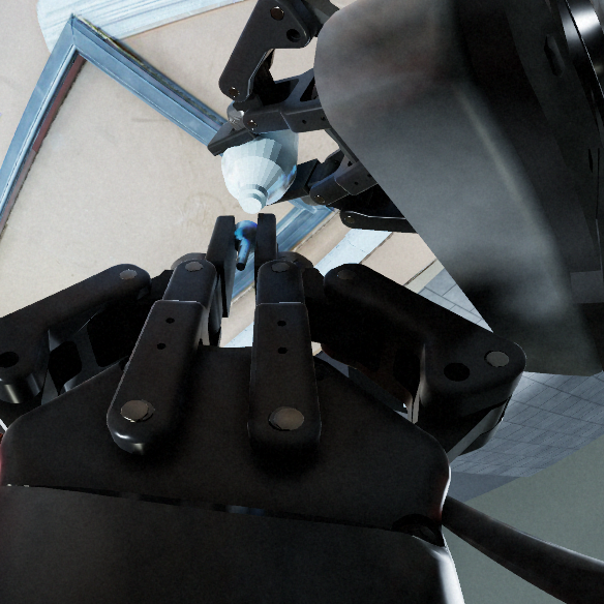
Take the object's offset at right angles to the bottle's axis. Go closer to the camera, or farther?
Farther.
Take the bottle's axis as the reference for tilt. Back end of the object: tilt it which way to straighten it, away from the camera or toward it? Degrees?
Away from the camera, 21.9°
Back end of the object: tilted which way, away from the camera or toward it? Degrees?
Toward the camera, 21.9°
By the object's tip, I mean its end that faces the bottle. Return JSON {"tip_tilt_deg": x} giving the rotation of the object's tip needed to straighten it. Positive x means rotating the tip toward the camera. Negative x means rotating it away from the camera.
{"tip_tilt_deg": 21.9}
